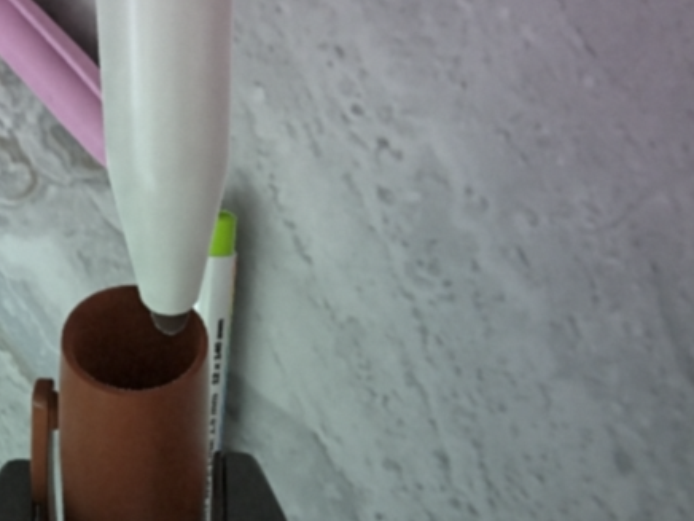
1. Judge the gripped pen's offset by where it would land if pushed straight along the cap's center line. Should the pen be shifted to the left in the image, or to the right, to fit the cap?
It should be shifted to the left.
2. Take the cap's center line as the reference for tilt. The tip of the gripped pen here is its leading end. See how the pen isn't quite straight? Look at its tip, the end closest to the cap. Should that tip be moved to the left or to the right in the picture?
Left
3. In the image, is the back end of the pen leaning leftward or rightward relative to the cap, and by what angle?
Leftward, 2°
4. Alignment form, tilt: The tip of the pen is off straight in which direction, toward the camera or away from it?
The tip is off straight by 14° toward the camera.
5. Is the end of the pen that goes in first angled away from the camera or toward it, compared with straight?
toward
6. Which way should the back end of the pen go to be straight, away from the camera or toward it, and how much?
Toward the camera, 14 degrees.
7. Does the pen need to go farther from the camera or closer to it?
Farther from the camera, by 4 mm.
